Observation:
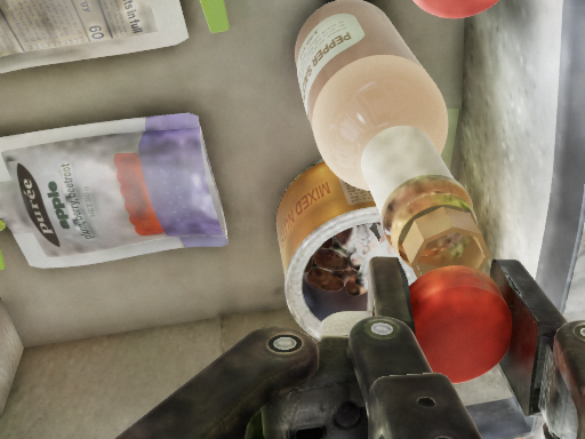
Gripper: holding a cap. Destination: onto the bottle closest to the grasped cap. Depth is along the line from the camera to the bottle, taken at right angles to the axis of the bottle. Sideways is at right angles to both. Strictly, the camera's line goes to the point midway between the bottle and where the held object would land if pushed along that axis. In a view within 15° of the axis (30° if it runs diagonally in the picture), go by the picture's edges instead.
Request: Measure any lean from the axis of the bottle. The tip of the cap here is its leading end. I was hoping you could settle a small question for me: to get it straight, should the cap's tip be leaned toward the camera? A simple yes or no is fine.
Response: Yes

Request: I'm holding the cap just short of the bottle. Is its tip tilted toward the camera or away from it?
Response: Away from the camera.

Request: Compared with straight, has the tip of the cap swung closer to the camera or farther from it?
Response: farther

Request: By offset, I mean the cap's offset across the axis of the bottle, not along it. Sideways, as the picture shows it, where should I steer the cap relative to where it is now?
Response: Further right

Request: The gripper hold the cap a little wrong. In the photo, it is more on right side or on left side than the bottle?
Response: Left side

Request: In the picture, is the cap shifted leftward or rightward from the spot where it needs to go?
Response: It's shifted leftward.
